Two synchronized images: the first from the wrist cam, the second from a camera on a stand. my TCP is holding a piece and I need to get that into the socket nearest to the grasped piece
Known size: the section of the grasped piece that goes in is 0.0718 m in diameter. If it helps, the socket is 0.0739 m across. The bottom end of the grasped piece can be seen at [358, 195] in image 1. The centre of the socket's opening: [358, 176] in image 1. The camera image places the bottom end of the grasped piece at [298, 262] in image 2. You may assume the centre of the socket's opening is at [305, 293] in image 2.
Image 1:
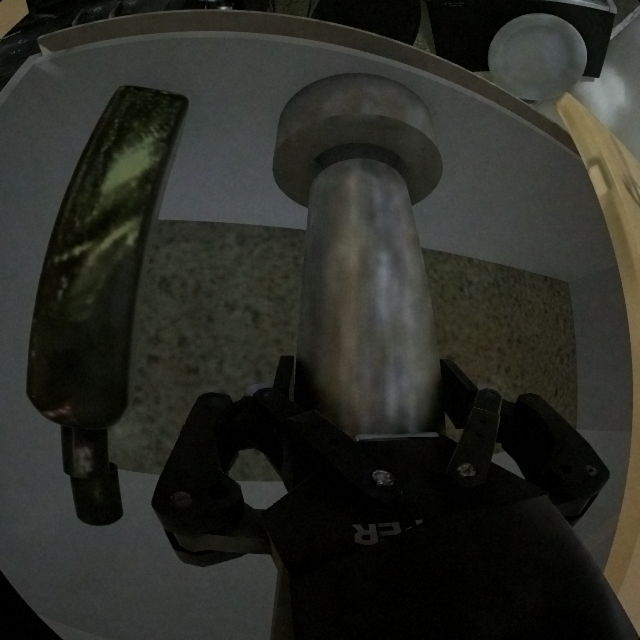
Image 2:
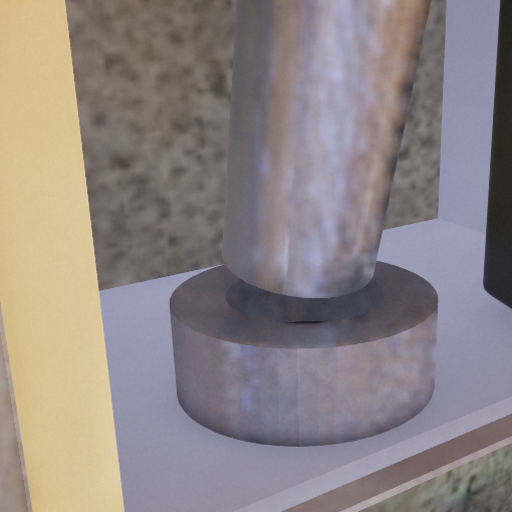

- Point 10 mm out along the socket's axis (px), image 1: [358, 187]
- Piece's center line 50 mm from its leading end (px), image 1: [362, 251]
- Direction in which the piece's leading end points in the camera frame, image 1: [0.02, -0.92, 0.38]
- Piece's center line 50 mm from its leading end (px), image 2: [312, 160]
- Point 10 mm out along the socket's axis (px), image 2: [305, 273]
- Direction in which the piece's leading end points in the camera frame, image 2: [-0.17, 0.86, 0.48]
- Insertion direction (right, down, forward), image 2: [-0.02, 0.93, 0.38]
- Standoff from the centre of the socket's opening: 14.8 mm
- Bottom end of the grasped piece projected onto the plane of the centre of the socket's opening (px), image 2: [299, 292]
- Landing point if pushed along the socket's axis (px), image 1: [358, 179]
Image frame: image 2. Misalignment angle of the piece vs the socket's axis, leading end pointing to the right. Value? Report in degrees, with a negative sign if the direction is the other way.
-8
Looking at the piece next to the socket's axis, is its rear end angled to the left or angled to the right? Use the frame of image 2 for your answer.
Right
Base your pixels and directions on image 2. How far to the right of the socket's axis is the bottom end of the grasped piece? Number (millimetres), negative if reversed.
-3.0
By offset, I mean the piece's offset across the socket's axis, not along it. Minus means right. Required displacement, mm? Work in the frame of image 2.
-3.0 mm
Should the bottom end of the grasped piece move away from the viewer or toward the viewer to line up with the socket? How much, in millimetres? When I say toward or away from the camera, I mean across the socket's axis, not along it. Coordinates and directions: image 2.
Toward, 2.2 mm
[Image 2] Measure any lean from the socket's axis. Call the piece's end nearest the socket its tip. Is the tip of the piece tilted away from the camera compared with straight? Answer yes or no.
yes
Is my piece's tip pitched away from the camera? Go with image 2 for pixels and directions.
Yes.
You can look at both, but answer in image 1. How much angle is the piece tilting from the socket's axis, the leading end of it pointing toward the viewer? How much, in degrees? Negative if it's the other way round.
-11
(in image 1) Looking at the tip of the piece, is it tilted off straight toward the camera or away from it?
Away
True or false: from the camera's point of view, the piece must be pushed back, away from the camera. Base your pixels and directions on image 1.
False
